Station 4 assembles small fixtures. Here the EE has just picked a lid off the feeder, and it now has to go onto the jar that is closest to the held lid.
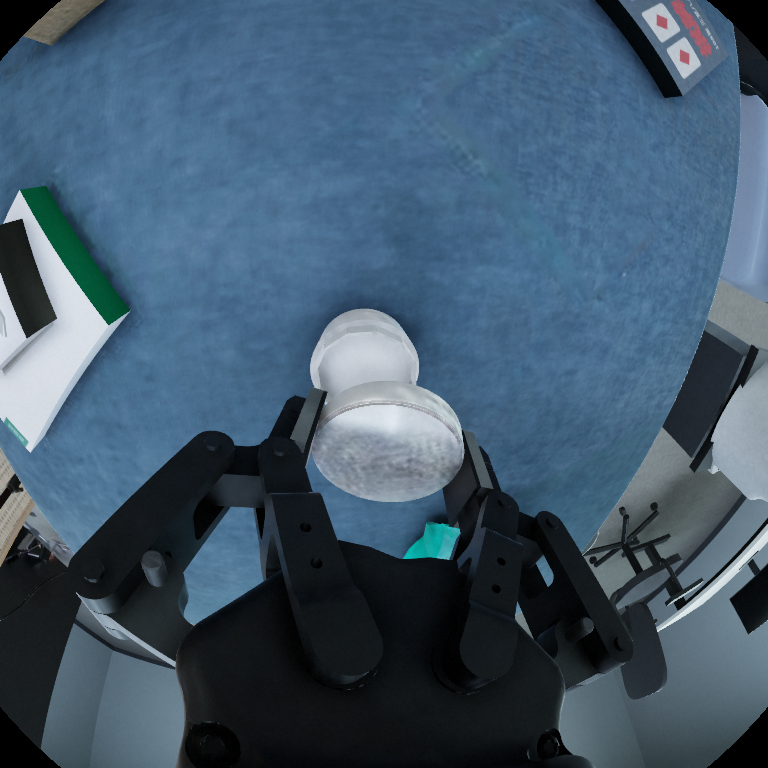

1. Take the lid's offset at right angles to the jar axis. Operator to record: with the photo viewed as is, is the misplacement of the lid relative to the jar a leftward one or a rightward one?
Rightward

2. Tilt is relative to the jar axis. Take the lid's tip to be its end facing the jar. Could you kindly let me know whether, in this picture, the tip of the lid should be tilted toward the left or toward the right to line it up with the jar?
The tip should be tilted toward the left.

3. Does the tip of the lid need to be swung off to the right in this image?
No.

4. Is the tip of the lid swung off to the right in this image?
Yes.

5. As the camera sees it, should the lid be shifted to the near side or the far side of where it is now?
the near side

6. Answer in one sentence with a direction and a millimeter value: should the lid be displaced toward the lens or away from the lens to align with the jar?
It should be displaced 4.4 mm toward the lens.

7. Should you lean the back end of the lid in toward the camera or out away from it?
toward
